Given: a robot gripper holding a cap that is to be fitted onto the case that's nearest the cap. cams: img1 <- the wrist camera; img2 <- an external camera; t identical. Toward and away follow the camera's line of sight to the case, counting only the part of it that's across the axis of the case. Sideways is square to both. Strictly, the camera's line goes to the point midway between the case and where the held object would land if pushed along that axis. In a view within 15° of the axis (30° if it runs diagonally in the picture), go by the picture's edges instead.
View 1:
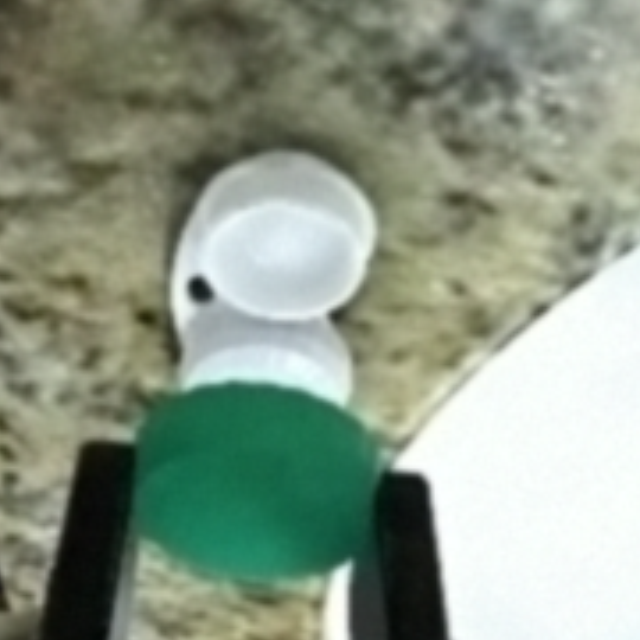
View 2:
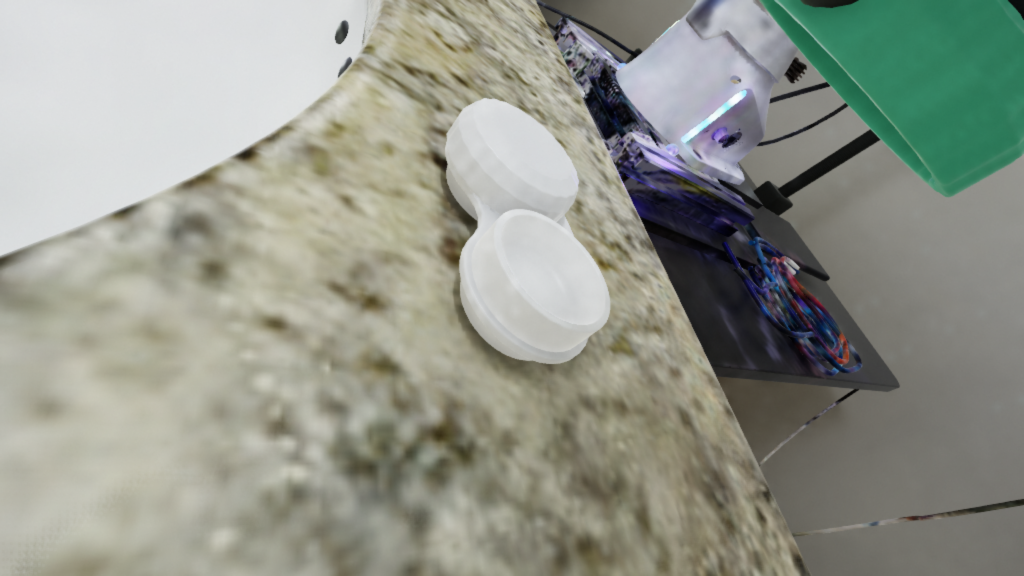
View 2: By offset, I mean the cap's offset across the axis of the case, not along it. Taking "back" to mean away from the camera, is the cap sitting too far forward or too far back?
too far forward
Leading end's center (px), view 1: [258, 463]
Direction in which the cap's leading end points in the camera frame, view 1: [0.11, -0.80, 0.59]
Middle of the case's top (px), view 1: [281, 262]
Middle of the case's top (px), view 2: [556, 266]
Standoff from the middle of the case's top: 45.8 mm
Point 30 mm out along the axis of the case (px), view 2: [693, 144]
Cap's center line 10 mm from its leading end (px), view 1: [249, 529]
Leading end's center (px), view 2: [841, 85]
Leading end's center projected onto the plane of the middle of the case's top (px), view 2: [567, 304]
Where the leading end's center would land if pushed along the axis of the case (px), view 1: [285, 223]
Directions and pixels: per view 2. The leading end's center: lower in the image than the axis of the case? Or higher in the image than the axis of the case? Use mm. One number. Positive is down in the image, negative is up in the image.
+6.3
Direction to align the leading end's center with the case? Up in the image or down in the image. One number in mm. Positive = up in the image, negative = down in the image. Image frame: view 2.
+6.3
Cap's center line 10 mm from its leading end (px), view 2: [947, 3]
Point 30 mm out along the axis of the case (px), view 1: [265, 407]
